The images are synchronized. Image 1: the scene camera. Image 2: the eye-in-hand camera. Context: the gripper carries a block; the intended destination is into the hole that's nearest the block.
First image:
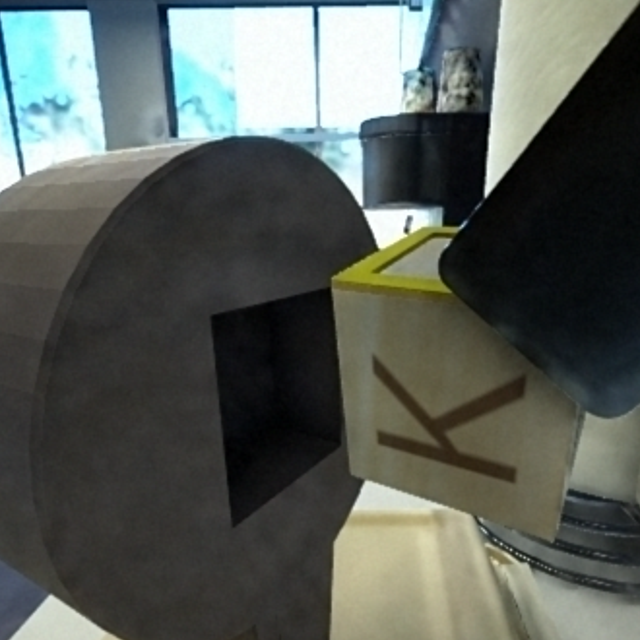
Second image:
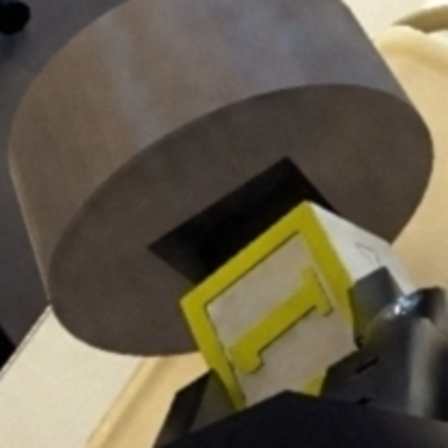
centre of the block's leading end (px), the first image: (387, 344)
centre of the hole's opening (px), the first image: (289, 394)
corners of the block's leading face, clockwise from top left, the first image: (329, 278), (422, 225), (423, 384), (349, 475)
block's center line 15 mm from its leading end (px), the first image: (481, 361)
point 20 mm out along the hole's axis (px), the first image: (395, 417)
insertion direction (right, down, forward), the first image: [-0.86, -0.13, 0.49]
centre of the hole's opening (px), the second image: (252, 235)
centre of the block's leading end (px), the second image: (288, 269)
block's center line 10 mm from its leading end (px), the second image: (312, 316)
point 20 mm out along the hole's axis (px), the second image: (292, 320)
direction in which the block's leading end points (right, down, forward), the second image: [-0.41, -0.67, 0.62]
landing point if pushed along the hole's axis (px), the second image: (255, 201)
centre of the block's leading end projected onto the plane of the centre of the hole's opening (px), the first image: (305, 333)
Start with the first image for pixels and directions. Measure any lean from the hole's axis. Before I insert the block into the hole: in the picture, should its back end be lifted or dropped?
Lifted
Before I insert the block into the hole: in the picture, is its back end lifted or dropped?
Dropped
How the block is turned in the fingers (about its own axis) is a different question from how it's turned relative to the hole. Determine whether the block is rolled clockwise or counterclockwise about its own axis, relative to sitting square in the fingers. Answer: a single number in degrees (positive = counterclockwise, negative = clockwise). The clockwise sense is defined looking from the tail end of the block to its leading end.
14
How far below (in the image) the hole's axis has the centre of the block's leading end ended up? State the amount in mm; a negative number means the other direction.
-11
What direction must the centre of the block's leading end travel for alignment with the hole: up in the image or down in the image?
down
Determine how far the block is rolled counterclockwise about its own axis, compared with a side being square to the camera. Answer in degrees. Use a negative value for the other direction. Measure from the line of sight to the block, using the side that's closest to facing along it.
29
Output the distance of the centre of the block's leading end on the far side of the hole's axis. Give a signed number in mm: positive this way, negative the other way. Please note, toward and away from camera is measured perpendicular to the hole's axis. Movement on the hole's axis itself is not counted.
1
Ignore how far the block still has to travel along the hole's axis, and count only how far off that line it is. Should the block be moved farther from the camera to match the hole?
No
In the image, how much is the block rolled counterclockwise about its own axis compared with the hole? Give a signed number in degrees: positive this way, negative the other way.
11
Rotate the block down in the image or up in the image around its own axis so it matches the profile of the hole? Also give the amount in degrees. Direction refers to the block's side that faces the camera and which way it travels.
11 degrees up
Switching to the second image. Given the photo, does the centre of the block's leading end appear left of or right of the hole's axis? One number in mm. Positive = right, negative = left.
3
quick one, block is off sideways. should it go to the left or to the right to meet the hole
to the left
